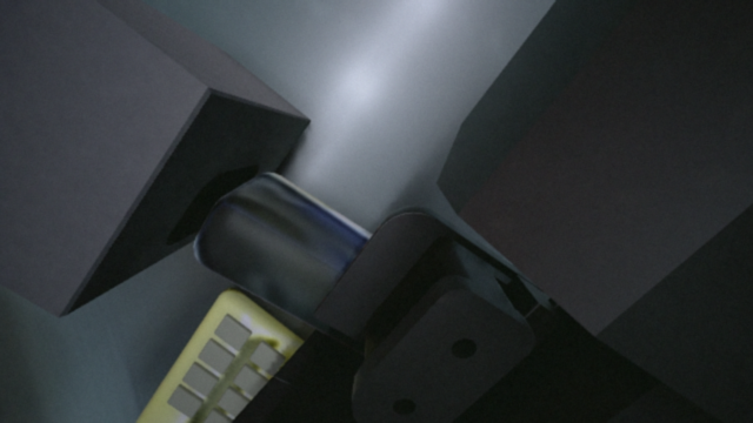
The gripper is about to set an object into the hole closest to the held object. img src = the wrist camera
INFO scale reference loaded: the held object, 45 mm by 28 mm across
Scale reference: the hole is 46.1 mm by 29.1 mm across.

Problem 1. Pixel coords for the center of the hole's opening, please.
(220, 199)
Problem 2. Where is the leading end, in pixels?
(228, 204)
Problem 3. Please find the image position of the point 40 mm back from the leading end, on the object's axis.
(323, 261)
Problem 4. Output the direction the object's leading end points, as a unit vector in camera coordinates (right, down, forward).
[-0.82, -0.54, -0.18]
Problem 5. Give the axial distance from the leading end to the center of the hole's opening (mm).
3.1 mm
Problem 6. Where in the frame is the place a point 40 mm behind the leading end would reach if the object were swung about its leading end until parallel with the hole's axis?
(318, 268)
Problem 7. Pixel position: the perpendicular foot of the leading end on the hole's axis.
(227, 205)
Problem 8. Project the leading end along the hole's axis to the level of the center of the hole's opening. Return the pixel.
(220, 199)
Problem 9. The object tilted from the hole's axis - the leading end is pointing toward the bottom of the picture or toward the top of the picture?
Down
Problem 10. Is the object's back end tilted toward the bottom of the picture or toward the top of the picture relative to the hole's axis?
Up
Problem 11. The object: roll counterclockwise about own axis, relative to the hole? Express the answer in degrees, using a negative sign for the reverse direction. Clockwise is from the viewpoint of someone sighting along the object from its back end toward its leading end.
7
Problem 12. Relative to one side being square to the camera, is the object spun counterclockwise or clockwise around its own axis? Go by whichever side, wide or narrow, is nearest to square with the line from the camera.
Counterclockwise
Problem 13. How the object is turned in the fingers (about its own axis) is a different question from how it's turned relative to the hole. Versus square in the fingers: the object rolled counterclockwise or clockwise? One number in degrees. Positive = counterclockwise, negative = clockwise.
0
